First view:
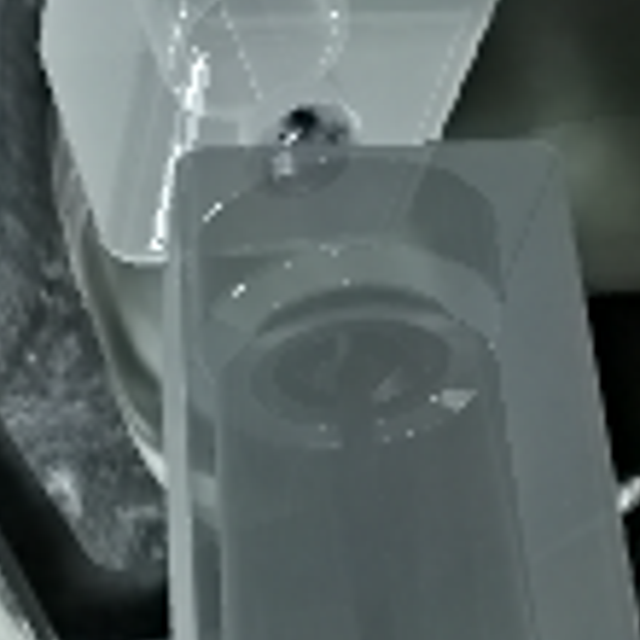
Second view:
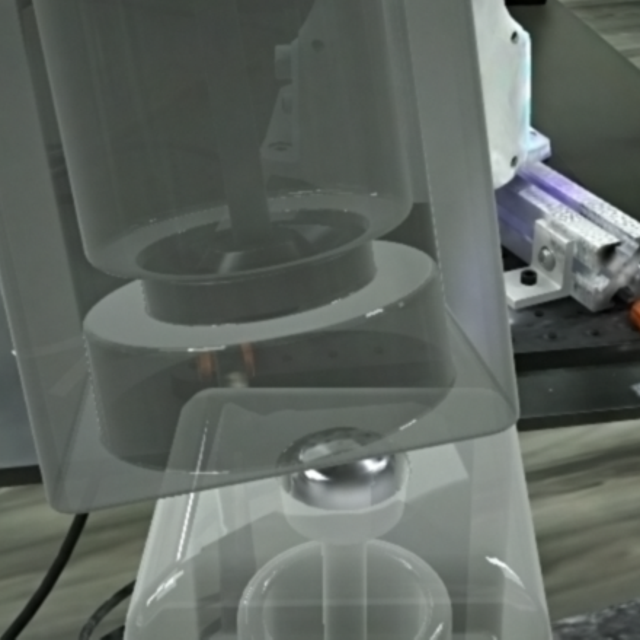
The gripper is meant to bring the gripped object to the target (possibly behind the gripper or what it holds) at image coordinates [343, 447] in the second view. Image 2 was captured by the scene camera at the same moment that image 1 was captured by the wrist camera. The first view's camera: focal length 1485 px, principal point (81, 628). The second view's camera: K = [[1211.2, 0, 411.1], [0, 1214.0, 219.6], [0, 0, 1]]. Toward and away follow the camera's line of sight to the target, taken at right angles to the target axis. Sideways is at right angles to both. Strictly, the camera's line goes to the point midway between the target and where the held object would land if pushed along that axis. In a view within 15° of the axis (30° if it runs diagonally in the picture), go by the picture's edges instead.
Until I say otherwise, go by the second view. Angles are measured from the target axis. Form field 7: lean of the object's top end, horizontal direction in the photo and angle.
Left, 7°

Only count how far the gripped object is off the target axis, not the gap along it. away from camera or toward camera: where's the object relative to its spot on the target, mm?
toward camera, 2.4 mm

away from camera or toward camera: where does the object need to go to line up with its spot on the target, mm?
away from camera, 2.4 mm

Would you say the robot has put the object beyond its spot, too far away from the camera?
No

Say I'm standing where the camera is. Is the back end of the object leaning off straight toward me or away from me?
Away

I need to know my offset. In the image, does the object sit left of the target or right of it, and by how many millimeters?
Left of it, 7.4 mm

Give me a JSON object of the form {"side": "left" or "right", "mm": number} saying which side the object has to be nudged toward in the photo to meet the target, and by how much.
{"side": "right", "mm": 7.4}
